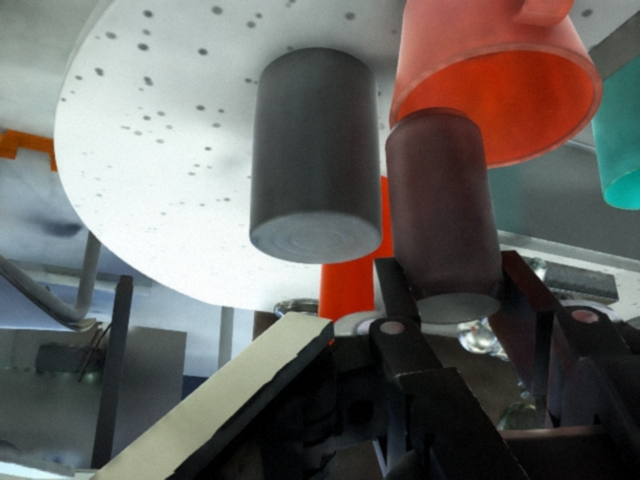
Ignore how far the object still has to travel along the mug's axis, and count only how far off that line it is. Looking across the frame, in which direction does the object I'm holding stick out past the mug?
To the left.

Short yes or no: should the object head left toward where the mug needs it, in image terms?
No
